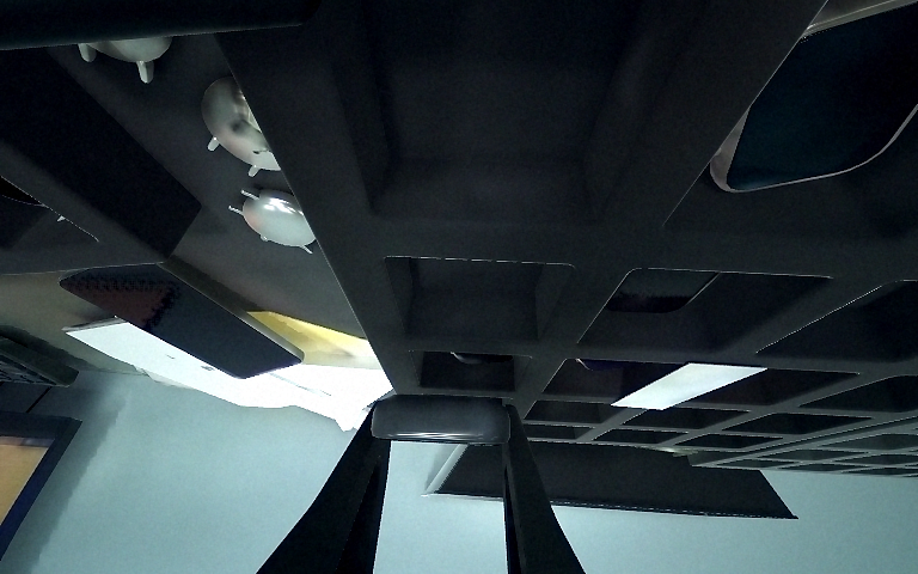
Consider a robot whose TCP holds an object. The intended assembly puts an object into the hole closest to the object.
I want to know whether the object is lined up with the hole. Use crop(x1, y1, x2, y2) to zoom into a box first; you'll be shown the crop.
crop(190, 84, 680, 574)
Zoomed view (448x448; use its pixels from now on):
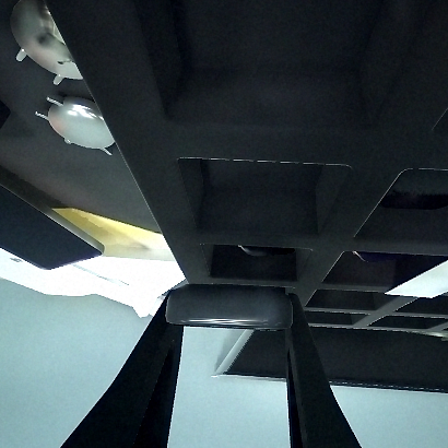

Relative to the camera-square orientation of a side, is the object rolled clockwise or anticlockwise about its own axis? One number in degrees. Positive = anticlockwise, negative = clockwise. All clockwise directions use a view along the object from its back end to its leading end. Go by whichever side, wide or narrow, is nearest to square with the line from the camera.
5

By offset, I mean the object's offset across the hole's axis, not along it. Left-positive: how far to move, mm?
-7.9 mm

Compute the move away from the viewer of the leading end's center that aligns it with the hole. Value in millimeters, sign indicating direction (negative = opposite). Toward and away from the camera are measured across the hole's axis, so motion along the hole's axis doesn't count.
4.5

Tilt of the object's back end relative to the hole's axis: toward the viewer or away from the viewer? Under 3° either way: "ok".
Away

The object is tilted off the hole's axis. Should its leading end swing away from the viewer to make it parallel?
Yes

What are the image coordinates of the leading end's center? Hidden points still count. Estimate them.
(234, 289)

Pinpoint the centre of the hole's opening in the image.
(259, 205)

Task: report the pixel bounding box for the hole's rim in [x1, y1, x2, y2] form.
[173, 157, 354, 238]

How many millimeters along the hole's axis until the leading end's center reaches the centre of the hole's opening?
36.0 mm

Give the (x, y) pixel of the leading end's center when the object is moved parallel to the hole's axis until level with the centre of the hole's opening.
(240, 199)

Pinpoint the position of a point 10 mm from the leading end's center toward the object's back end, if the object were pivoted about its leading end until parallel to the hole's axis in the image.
(231, 321)
